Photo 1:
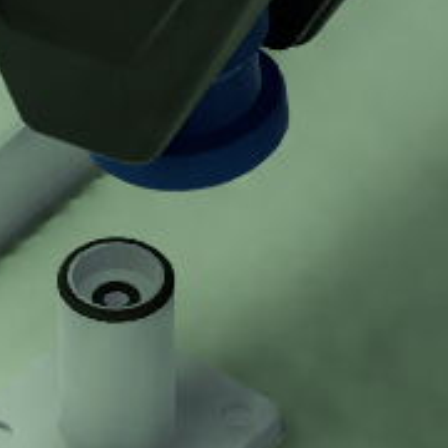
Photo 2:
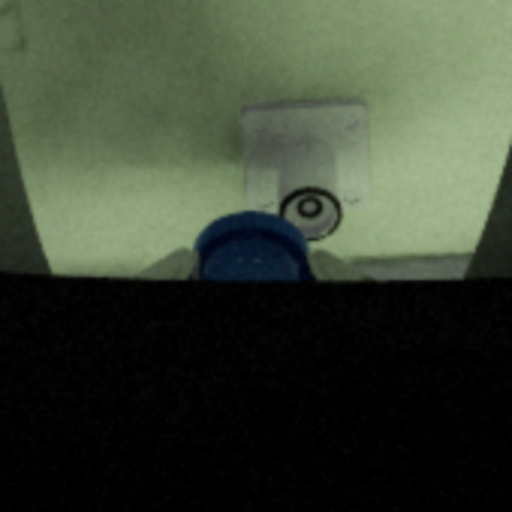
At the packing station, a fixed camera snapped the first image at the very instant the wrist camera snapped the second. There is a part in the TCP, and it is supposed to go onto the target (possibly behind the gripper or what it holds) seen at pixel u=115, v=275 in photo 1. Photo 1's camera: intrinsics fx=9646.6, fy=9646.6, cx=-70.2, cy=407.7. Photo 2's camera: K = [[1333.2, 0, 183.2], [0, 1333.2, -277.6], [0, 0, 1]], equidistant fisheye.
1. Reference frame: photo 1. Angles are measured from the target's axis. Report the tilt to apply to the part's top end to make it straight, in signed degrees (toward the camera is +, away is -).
+5°
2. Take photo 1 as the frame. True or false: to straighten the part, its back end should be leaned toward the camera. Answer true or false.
true
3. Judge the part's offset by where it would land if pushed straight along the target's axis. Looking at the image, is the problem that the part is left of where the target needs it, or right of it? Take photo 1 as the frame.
It's right of it.
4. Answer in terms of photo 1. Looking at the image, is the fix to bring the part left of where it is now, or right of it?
The fix is to bring it left.
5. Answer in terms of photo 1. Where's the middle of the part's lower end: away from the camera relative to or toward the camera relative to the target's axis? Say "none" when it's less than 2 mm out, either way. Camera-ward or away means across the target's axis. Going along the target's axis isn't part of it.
Away
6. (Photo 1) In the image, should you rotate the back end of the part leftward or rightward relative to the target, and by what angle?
Rightward, 5°
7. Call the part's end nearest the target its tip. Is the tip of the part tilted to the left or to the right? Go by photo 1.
The tip is tilted to the right.
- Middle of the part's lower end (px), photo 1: [186, 129]
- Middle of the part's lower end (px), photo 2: [251, 253]
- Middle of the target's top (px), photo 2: [310, 216]
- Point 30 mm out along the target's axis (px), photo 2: [318, 352]
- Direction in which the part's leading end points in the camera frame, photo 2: [0.05, -0.30, 0.95]
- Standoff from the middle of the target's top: 8.8 mm
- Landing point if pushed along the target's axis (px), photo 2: [251, 217]
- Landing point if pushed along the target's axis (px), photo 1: [186, 218]
